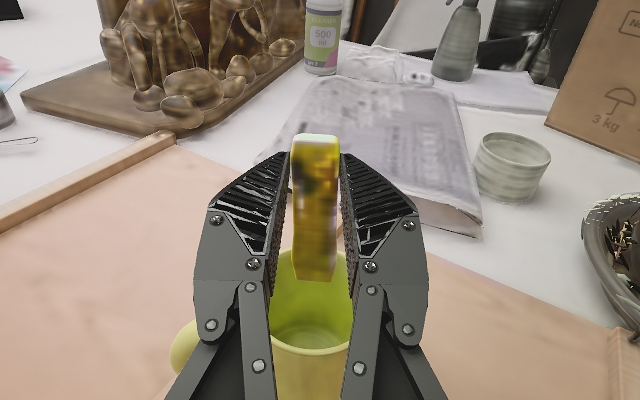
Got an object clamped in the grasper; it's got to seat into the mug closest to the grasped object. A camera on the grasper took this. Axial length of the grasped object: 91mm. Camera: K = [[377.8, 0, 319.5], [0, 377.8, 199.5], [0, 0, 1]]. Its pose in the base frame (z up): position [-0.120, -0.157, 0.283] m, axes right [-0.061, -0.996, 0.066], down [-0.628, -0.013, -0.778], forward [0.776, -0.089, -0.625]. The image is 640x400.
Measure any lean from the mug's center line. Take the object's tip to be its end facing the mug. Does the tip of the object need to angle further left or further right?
Further left
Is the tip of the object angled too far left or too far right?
Too far right
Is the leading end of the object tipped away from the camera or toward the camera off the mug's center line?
toward
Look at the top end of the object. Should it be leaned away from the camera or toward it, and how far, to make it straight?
Toward the camera, 4 degrees
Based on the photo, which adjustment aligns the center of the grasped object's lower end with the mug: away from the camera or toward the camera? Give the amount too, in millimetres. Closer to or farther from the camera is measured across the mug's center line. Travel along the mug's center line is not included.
toward, 8.9 mm
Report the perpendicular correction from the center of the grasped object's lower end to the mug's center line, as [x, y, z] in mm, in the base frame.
[-8.9, 0.9, 0.0]
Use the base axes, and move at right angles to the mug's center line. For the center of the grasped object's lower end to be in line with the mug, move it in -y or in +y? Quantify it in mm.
+y, 0.9 mm
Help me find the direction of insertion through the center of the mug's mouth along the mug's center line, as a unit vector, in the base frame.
[0.00, 0.00, -1.00]
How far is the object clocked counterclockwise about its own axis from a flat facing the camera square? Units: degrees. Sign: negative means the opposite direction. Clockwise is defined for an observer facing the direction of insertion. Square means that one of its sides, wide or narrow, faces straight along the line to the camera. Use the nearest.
-6
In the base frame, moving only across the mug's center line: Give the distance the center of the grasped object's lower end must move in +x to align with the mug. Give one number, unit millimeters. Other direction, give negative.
-8.9
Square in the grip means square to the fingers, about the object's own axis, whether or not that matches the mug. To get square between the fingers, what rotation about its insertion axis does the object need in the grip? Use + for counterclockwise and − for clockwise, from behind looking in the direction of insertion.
6°
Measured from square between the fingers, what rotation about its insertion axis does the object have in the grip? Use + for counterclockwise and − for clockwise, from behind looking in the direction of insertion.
-6°
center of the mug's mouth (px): (313, 291)
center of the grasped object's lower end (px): (314, 277)
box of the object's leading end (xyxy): [294, 270, 332, 284]
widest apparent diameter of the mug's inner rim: 124 px
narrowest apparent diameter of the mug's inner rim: 101 px
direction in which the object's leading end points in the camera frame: [-0.01, 0.82, 0.57]
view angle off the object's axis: 44 degrees
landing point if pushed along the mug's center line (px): (313, 279)
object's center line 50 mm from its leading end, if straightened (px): (319, 215)
